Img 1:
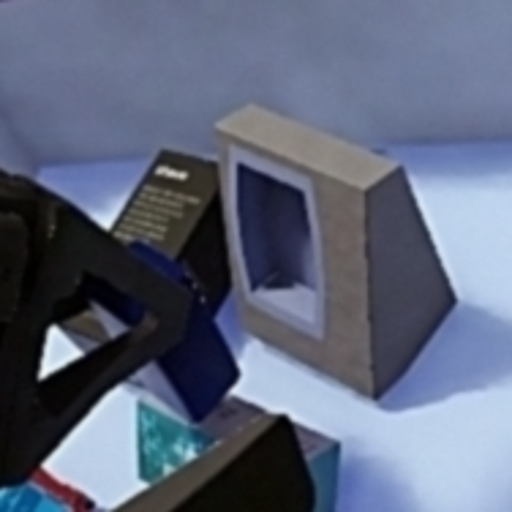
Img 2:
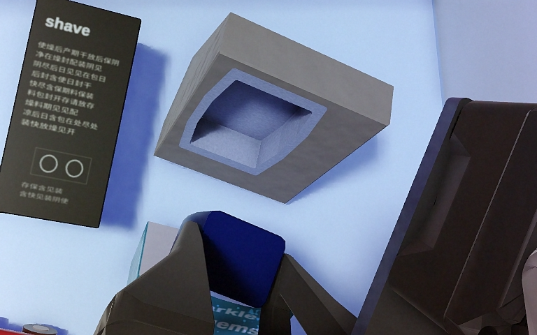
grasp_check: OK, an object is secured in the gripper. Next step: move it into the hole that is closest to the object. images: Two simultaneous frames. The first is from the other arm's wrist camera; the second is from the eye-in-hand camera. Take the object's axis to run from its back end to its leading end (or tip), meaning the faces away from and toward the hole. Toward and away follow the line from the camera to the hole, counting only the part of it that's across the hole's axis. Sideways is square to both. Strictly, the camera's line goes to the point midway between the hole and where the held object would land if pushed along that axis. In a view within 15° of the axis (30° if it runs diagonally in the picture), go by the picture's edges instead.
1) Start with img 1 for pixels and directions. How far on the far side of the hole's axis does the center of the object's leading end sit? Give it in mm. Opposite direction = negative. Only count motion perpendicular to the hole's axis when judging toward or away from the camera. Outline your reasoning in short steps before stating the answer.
Img 1: leading end at x=191, y=307, hole at x=275, y=245
Img 2: leading end at x=231, y=227, hole at x=246, y=129
Let g be the gap along the axis, d the offset away from img 1's camera, and s the offset downward in img 1
s ≈ 0.0 mm
In img 1 it looks 32.5 mm out along the axis: 0.82 g + 0.57 d = 32.5
In img 2 it looks 3.0 mm across the axis (right is positive): -0.87 d + 0.49 s = 3.0
Solving: g = 42.0 mm, d = -3.4 mm
=> -3.4
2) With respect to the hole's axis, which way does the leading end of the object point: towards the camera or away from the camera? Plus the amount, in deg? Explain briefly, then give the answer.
If it were straight, the object would be seen about 61° from end-on
It's seen about 75° from end-on
Its back end leans 75 - 61 = 14° away from the camera, so its leading end points towards the camera
=> towards, 14°
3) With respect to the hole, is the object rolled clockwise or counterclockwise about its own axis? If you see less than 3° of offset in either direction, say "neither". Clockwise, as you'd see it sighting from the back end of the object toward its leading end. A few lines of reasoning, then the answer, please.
Across its leading end, its midline runs from x=162, y=288 to x=222, y=327
Matched to the hole, that would run from x=162, y=287 to x=222, y=328
So it's rolled about 2° counterclockwise
=> neither
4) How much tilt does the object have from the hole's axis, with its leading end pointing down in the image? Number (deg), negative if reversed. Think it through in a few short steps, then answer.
Leading end at x=191, y=307
10 mm back along its center line: x=169, y=330
If it were straight, that would be at x=168, y=325
The difference has a component of 4.9 px down in the image
At about 3.34 px/mm, that's 4.9 / 3.34 = 1.5 mm
Its back end leans asin(1.5 / 10) = 9° that way, so its leading end points up in the image
=> -9
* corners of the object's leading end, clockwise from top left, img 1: x=132, y=234, x=192, y=272, x=249, y=376, x=190, y=337
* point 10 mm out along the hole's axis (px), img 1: x=255, y=260
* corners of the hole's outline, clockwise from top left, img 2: x=229, y=76, x=318, y=114, x=259, y=170, x=183, y=141
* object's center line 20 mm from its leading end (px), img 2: x=210, y=281
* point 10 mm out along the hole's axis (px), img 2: x=241, y=151
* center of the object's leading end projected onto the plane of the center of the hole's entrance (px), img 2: x=254, y=128
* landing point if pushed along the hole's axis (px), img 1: x=280, y=242
